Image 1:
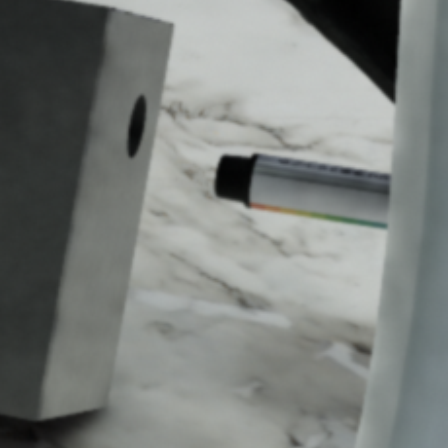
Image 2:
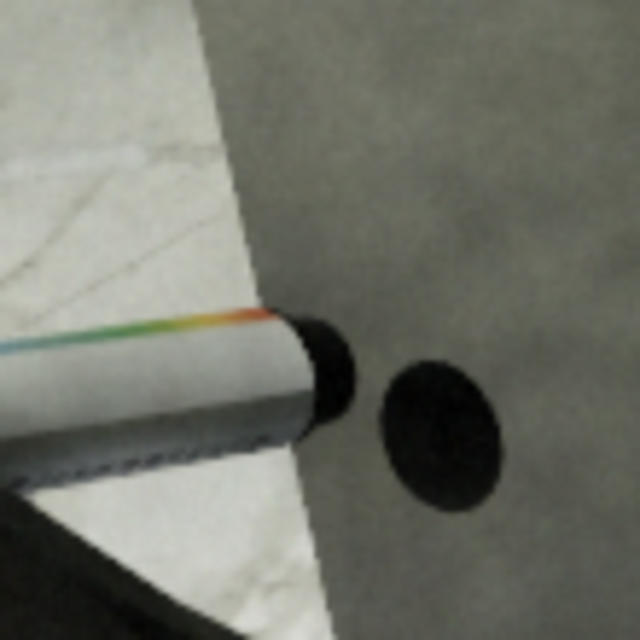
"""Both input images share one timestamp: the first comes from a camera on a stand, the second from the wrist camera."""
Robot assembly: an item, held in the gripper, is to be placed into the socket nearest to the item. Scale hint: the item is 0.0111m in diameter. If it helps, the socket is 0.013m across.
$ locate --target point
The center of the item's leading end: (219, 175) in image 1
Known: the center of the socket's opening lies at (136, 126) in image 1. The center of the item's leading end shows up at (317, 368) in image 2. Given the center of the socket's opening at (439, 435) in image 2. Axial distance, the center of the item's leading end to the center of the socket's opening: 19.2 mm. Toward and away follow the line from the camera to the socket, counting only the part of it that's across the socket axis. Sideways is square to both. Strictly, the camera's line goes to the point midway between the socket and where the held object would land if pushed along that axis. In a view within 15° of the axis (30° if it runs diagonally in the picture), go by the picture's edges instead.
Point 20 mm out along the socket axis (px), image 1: (232, 143)
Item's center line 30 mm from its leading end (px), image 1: (367, 198)
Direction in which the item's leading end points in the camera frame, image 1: [-0.96, -0.15, 0.25]
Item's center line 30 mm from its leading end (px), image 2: (73, 405)
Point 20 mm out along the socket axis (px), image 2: (299, 457)
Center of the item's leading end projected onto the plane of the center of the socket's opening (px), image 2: (450, 354)
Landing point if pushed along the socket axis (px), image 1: (127, 158)

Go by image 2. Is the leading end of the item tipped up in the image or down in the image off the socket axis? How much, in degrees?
Up, 1°

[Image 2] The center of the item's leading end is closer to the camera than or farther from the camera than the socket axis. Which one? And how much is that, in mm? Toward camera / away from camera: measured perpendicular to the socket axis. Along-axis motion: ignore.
Closer, 3.2 mm

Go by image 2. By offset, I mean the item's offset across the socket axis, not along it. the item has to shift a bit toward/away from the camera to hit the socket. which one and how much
away, 3.2 mm
